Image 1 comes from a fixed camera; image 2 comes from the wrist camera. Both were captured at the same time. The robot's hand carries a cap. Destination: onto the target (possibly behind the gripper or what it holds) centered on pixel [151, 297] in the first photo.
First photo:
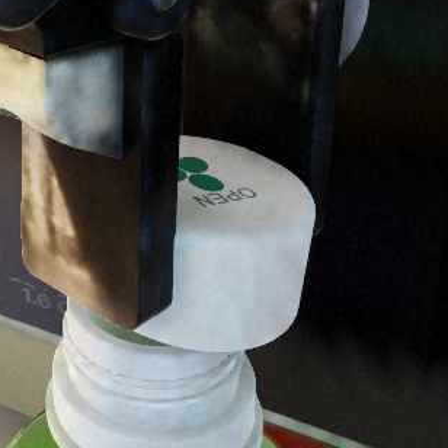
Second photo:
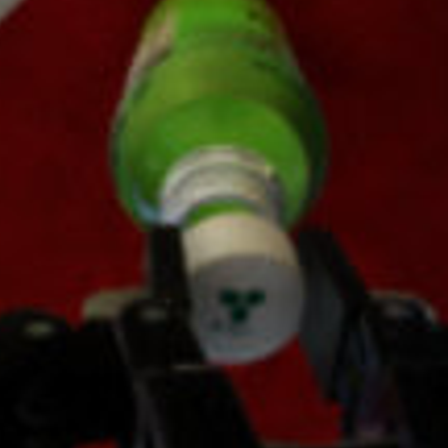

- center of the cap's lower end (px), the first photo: (185, 286)
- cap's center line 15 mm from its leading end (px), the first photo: (199, 195)
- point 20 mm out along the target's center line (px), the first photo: (152, 179)
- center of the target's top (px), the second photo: (223, 242)
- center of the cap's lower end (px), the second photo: (230, 267)
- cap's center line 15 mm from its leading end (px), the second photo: (238, 305)
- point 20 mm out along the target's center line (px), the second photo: (225, 286)
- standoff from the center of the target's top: 4 mm
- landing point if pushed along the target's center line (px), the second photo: (230, 260)
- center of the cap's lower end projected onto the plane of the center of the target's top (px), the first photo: (185, 307)
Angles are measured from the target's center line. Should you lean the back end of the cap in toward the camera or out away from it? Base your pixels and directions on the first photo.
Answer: toward
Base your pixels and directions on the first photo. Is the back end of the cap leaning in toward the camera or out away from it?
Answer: away
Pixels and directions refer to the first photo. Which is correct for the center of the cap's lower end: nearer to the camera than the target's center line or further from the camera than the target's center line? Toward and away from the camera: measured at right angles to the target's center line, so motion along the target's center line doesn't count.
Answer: nearer
